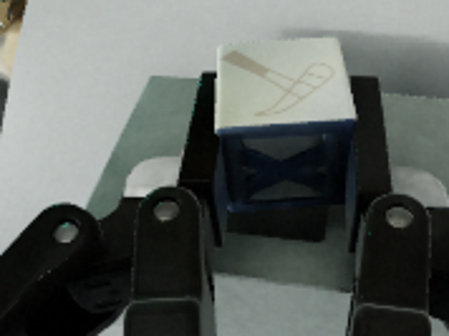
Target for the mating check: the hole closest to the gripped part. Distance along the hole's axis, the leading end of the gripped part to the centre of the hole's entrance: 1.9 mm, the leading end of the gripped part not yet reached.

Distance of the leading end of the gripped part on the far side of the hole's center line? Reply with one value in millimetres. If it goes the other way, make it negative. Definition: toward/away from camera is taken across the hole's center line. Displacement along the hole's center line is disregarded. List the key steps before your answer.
Leading end at [285, 164], hole at [270, 184]
Gap along the axis ≈ 1.9 mm
Pushed straight in, it lands at [285, 169]
Its miss has a component of 15.0 px away from the camera
Scale that way ≈ 2.92 px/mm
Offset = 15.0 / 2.92 = 5.1 mm
=> 5.1

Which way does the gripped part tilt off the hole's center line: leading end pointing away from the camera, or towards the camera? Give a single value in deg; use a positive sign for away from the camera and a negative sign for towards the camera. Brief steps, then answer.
If it were straight, the gripped part would be seen about 42° from end-on
It's seen about 42° from end-on
Its tail end leans 42 - 42 = 0°
=> 0

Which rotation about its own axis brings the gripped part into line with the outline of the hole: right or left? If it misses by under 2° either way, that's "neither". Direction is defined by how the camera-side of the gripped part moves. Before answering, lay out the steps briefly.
Across its leading end, its midline runs from [228, 167] to [341, 160]
Matched to the hole, that would run from [229, 158] to [341, 170]
So it's rolled about 13° right
=> left

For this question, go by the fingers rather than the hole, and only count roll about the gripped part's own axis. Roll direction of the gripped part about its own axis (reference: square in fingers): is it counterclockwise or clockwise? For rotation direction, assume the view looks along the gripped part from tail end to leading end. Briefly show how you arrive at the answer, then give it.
Across its leading end, its midline runs from [228, 167] to [341, 160]
Square in the fingers, that would run from [228, 163] to [342, 165]
So it's rolled about 6° counterclockwise
=> counterclockwise

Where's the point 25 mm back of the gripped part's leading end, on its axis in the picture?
[283, 91]

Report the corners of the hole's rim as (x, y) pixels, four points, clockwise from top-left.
[225, 134], [337, 145], [323, 244], [194, 228]

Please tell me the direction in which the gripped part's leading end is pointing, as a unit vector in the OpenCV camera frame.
[0.05, 0.69, 0.72]

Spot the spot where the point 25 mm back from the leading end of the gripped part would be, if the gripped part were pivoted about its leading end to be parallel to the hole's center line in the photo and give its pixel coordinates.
[281, 91]
